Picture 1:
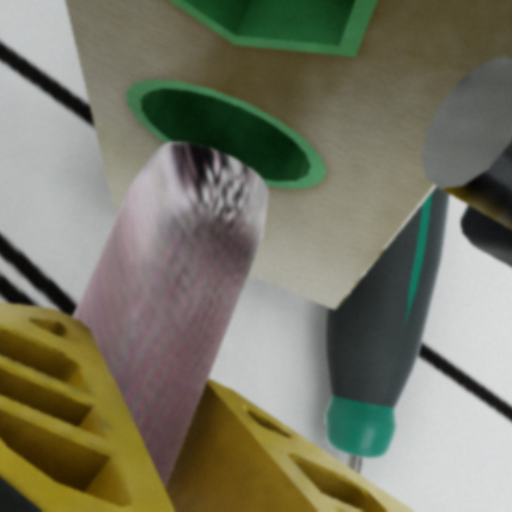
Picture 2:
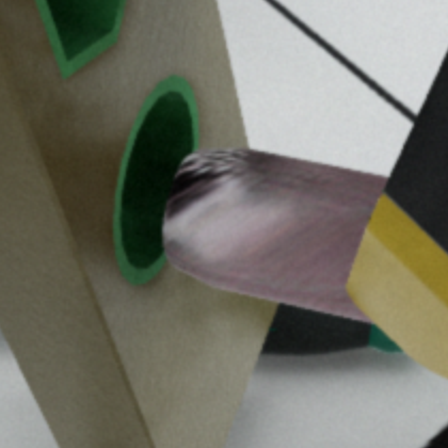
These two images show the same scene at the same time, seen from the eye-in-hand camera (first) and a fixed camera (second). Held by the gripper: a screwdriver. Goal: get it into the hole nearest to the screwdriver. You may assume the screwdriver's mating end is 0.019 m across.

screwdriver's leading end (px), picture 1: [217, 160]
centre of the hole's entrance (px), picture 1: [224, 137]
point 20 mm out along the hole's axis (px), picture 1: [164, 274]
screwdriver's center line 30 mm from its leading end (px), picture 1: [132, 367]
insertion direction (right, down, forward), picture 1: [0.39, -0.86, 0.32]
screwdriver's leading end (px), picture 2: [175, 205]
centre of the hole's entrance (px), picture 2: [158, 180]
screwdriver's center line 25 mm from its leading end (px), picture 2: [353, 243]
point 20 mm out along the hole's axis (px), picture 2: [301, 209]
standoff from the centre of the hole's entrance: 0.0015 m
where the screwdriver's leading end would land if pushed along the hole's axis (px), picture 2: [165, 203]
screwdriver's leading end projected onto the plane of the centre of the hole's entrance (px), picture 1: [221, 150]

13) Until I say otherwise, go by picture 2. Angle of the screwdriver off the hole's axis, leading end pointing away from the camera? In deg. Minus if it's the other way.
-2

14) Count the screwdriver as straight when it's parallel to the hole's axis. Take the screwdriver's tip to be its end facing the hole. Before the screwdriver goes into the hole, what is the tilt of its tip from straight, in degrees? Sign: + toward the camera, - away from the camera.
+2°

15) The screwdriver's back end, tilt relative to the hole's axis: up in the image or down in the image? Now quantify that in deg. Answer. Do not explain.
0°

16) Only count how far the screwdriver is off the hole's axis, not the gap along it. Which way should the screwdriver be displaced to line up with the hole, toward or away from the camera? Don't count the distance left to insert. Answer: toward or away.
toward

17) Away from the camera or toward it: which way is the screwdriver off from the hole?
away

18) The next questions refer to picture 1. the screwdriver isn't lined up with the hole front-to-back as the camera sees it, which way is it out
back, away from the camera

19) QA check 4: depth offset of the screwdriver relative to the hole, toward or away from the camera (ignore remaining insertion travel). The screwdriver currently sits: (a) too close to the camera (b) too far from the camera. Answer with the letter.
b
